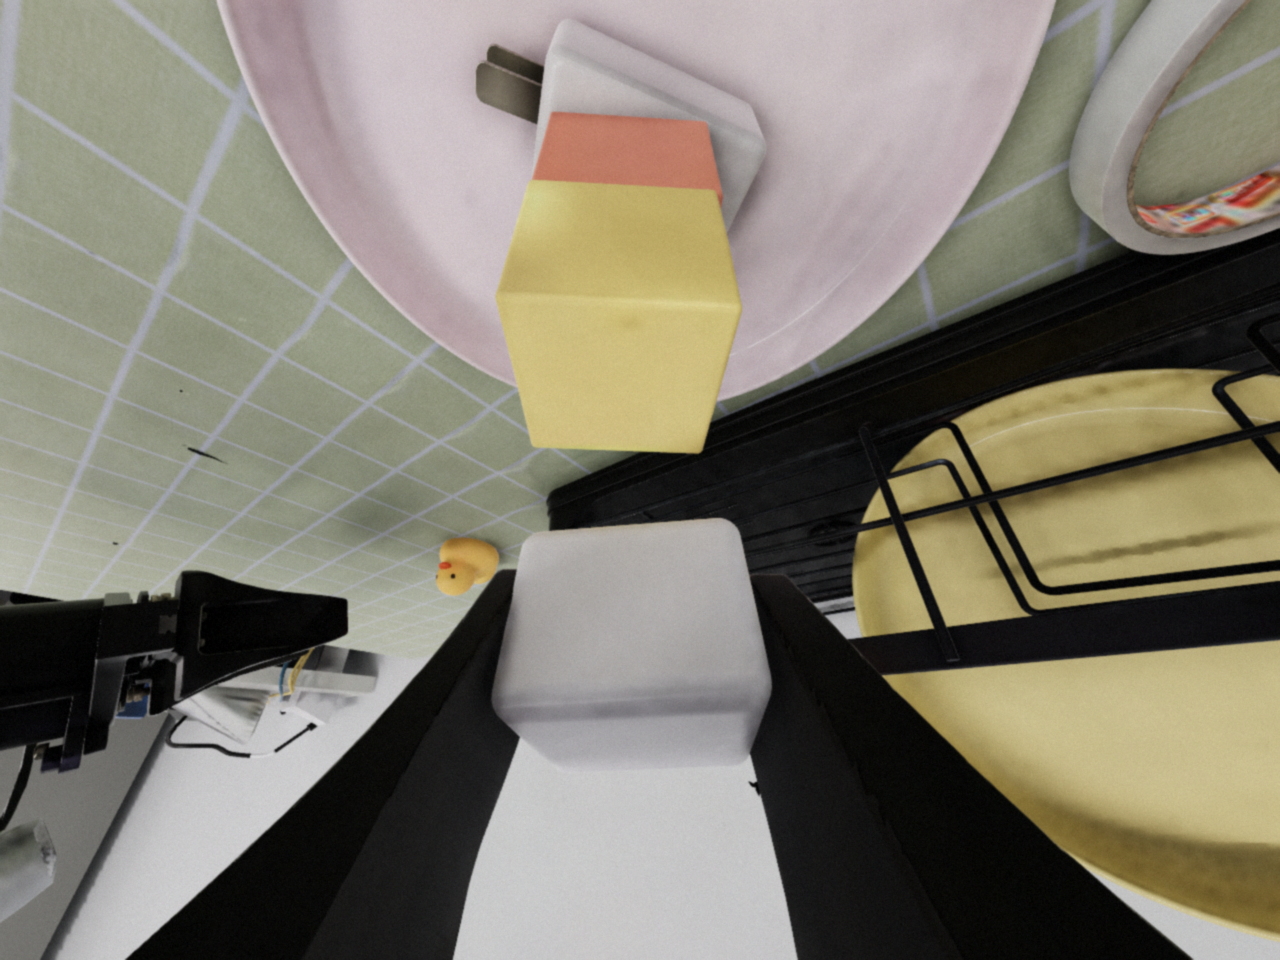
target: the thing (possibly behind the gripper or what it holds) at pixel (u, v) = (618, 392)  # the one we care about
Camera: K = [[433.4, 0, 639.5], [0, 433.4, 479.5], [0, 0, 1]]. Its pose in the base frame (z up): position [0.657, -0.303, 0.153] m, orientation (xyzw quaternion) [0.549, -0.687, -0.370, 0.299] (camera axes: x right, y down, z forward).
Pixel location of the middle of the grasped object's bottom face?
(638, 576)
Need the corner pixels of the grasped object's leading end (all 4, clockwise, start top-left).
(523, 525), (734, 509), (724, 614), (569, 623)
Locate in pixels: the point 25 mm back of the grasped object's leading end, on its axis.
(641, 732)
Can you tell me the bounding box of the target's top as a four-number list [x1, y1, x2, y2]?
[490, 295, 745, 456]
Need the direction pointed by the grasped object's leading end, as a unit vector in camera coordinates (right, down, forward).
[-0.02, -0.72, 0.69]
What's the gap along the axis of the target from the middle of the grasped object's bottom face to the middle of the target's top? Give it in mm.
23.7 mm
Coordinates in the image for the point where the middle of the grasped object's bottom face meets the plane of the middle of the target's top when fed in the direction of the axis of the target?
(638, 468)
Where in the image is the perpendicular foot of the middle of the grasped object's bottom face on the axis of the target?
(614, 518)
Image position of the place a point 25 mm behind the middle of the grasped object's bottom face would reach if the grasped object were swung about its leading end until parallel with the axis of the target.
(639, 737)
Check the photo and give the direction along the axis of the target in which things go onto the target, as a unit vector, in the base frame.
[0.00, 0.00, -1.00]
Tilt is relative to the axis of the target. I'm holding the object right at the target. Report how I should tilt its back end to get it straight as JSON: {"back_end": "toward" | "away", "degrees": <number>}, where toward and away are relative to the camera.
{"back_end": "away", "degrees": 11}
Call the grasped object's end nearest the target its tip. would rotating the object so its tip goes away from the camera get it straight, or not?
no
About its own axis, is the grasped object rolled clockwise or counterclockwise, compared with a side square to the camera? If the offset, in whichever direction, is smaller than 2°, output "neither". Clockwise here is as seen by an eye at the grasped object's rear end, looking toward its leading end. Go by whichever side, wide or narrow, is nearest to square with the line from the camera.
Counterclockwise
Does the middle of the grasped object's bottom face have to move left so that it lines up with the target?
Yes
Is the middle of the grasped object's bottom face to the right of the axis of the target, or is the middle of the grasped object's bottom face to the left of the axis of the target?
Right
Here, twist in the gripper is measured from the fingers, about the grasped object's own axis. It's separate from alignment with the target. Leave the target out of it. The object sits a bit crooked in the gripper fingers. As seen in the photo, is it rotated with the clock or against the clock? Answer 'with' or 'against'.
against
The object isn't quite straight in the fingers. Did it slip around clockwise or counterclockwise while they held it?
It slipped around counterclockwise, 8 degrees.
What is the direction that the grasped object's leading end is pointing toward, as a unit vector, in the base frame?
[-0.18, 0.05, -0.98]
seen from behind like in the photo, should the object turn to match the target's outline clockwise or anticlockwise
clockwise
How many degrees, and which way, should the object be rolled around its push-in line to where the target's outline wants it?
9° clockwise.
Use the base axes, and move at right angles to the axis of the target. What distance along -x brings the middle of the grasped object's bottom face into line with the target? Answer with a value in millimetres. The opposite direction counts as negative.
-22.3
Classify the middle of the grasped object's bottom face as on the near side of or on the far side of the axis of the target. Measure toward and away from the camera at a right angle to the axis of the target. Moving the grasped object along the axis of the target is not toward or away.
Far side
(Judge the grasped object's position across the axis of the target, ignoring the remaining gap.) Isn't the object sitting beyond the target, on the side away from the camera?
Yes
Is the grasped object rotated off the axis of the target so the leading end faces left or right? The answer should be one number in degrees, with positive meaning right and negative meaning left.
0
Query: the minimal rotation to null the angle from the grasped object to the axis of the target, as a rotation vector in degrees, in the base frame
[-3, -10, 0]
